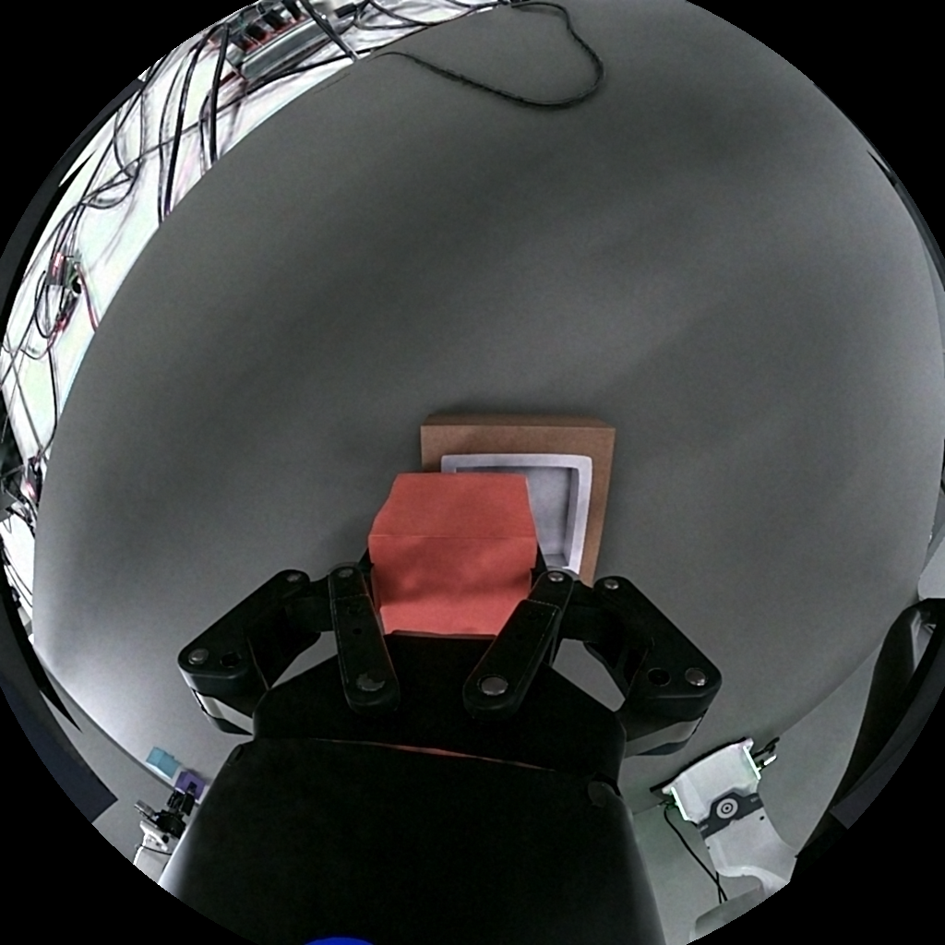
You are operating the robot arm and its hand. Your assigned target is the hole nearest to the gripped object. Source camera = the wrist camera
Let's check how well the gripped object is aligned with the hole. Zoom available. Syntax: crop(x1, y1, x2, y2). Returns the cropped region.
crop(300, 360, 670, 730)
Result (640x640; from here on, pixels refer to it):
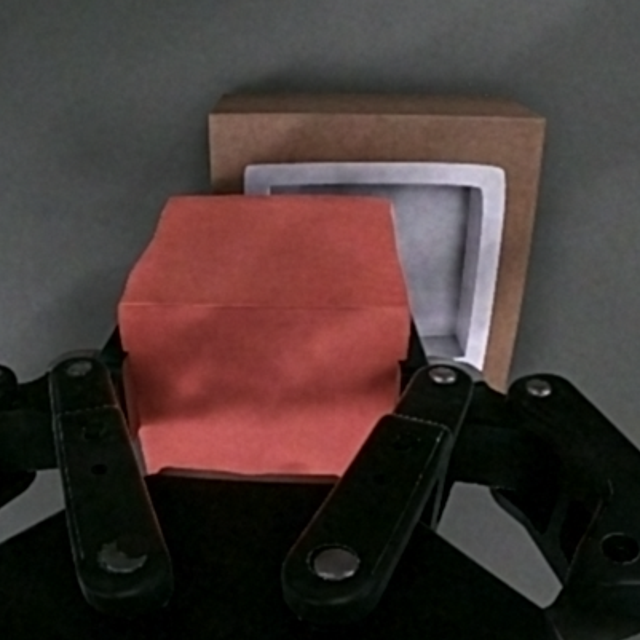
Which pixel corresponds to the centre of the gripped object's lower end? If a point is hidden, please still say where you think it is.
(282, 288)
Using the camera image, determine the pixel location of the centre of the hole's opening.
(374, 278)
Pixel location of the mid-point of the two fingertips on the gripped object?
(274, 332)
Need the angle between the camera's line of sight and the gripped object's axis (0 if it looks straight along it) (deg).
30°
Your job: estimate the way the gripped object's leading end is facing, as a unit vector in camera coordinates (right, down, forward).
[0.01, -0.36, 0.93]
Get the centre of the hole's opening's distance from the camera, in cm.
19.3 cm
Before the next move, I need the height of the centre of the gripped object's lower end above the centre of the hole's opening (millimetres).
5.8 mm
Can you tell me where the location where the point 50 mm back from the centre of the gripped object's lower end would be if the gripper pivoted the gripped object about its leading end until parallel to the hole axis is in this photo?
(277, 387)
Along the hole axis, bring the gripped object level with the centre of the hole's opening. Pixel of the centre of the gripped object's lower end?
(282, 280)
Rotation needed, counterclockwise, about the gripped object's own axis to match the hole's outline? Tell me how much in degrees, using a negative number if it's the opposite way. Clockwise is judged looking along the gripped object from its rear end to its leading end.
0
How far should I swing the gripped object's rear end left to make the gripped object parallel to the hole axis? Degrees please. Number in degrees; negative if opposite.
-1
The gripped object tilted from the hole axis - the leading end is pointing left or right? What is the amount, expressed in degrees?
Right, 1°
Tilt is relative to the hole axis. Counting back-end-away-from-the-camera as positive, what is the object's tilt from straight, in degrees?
2 degrees
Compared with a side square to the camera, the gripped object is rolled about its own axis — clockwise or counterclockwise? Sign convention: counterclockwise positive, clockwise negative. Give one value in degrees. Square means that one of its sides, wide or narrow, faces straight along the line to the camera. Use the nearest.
4
